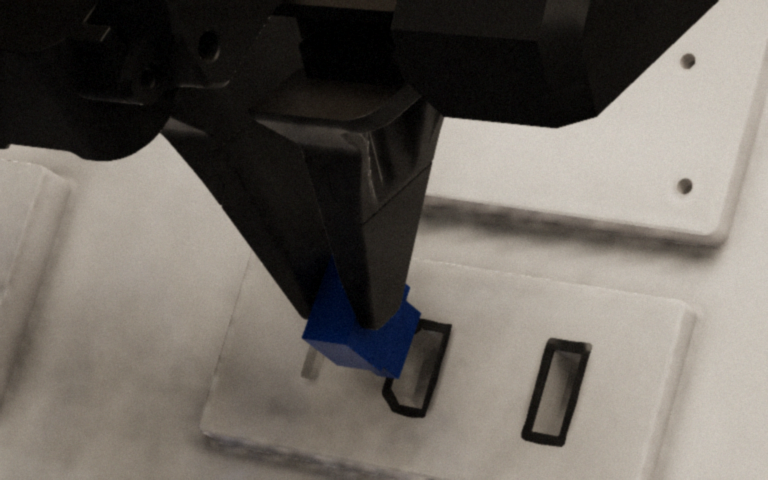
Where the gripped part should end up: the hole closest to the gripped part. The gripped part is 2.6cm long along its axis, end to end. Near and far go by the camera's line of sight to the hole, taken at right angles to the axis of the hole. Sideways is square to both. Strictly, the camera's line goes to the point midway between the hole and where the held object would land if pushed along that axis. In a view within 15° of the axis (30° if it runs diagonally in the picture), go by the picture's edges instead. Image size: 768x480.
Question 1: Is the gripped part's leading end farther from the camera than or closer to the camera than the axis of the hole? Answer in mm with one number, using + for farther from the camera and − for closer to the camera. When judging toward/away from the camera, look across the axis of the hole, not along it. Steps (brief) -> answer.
Leading end at (395, 343), hole at (414, 367)
Gap along the axis ≈ 4.9 mm
Pushed straight in, it lands at (405, 350)
Its miss has a component of 16.3 px farther from the camera
Scale that way ≈ 3.65 px/mm
Offset = 16.3 / 3.65 = 4.5 mm
=> +4.5
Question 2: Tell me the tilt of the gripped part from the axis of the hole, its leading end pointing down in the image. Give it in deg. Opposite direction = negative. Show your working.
Leading end at (395, 343)
20 mm back along its center line: (351, 308)
If it were straight, that would be at (352, 317)
The difference has a component of 7.0 px up in the image
At about 4.49 px/mm, that's 7.0 / 4.49 = 1.6 mm
Its tail end leans asin(1.6 / 20) = 5° that way, so its leading end points down in the image
=> +5
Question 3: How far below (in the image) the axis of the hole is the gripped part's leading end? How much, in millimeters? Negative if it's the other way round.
-2.3
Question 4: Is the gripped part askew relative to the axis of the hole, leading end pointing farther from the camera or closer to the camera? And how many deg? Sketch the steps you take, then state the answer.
If it were straight, the gripped part would be seen about 34° from end-on
It's seen about 39° from end-on
Its tail end leans 39 - 34 = 5° farther from the camera, so its leading end points closer to the camera
=> closer, 5°
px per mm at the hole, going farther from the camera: 3.7
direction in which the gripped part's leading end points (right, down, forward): [0.49, 0.42, 0.76]
